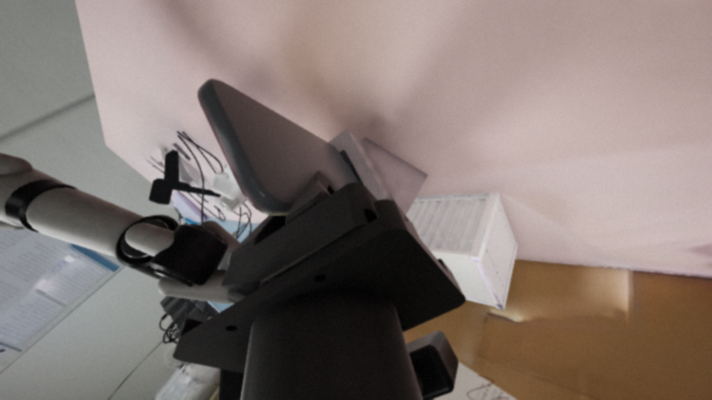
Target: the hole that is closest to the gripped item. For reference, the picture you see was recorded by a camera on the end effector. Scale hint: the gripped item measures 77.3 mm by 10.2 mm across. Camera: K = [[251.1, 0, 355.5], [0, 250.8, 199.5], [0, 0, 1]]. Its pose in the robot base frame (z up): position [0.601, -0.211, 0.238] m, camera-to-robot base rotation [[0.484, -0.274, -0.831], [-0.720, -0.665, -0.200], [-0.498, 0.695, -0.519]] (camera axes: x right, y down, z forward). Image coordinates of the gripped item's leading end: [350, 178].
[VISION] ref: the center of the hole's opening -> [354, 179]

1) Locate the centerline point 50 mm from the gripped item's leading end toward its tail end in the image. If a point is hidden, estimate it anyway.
[331, 172]
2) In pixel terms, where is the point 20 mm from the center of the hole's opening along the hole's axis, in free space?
[346, 174]
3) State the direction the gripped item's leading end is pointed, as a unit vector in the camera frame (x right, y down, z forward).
[0.32, 0.03, 0.95]
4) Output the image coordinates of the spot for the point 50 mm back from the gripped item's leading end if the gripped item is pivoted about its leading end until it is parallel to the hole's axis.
[326, 163]
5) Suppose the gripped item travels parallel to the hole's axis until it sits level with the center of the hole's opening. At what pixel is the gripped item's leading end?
[352, 180]
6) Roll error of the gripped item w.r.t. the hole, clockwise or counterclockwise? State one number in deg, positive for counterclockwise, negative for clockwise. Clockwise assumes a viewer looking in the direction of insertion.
-1
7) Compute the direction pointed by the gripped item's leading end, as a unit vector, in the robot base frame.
[-0.64, -0.44, -0.63]
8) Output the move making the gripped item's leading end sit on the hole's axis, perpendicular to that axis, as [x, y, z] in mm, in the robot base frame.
[2.2, -1.1, -1.3]
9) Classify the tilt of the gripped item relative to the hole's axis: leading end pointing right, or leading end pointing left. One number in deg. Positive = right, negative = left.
-4
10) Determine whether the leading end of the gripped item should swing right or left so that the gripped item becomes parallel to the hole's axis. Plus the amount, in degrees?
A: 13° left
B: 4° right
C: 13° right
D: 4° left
B
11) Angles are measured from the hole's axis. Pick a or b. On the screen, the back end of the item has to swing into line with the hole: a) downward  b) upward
b
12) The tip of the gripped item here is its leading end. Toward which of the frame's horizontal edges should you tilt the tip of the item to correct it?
Toward the bottom edge
